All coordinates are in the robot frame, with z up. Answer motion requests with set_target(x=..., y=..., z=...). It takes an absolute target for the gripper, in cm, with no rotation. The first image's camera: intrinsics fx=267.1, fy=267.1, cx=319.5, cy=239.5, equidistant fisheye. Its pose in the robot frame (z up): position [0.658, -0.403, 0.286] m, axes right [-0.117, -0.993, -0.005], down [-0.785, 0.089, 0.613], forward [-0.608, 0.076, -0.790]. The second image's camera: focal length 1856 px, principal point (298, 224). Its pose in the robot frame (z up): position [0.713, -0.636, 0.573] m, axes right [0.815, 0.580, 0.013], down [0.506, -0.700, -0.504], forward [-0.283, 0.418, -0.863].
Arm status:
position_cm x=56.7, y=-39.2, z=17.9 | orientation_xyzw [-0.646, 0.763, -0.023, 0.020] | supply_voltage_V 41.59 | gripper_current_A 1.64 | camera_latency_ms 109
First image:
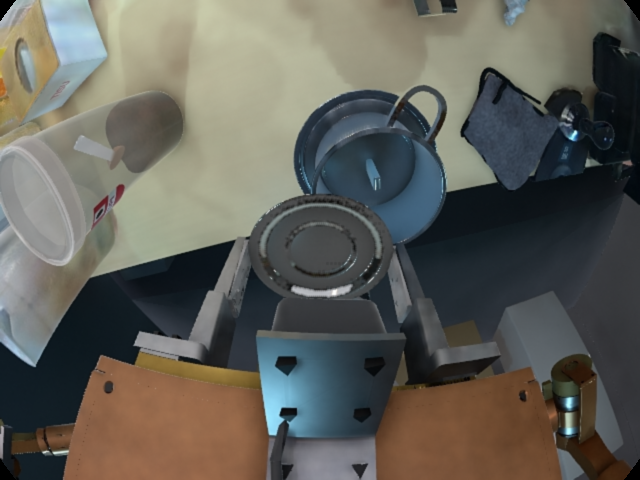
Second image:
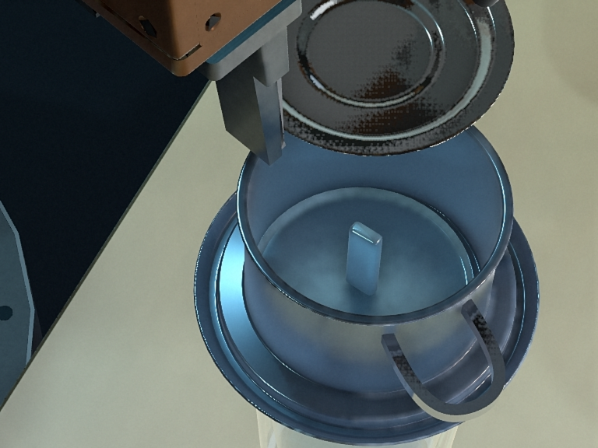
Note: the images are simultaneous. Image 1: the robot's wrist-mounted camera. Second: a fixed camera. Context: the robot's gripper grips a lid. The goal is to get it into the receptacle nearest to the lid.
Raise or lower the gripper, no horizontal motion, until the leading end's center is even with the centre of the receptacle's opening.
set_target(x=56.7, y=-39.2, z=17.2)
